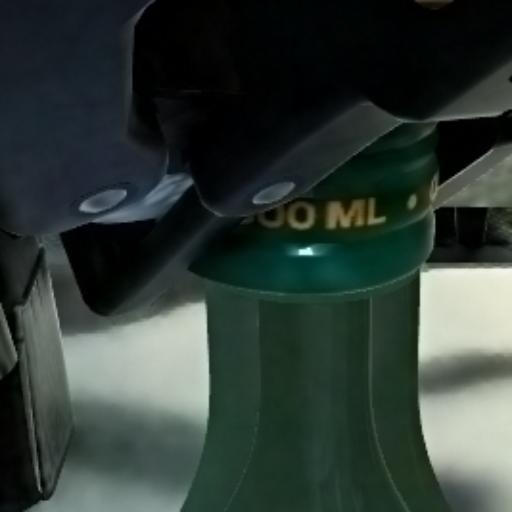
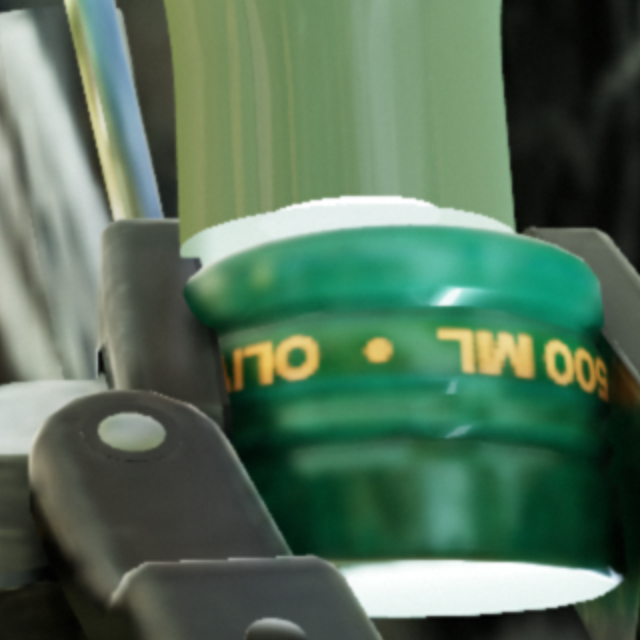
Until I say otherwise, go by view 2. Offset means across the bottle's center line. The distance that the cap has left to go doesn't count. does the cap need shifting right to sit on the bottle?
no
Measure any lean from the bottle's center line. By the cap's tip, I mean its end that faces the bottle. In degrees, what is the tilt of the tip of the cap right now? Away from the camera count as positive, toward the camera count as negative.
+3°
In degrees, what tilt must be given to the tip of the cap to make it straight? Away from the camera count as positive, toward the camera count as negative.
-3°
